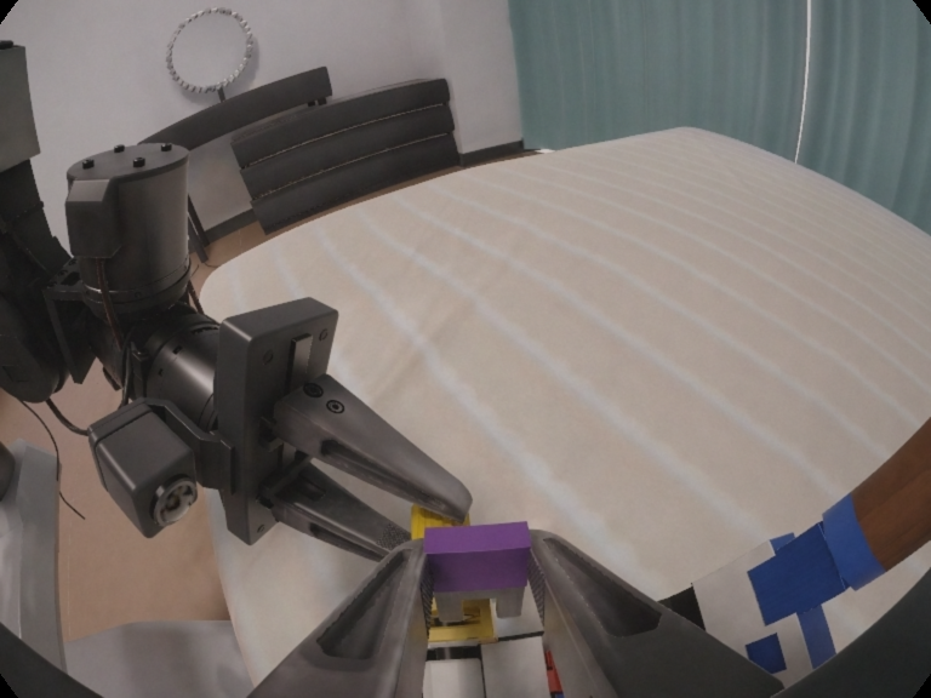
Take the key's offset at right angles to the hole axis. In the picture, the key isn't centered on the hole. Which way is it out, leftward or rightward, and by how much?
Rightward, 12.6 mm
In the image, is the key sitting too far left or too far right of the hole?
Right
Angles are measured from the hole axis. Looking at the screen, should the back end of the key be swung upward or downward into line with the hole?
downward
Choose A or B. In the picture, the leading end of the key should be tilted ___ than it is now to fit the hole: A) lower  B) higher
B
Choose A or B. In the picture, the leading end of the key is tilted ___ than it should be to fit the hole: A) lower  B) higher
A
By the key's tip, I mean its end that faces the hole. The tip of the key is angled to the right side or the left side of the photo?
It is angled to the left side.
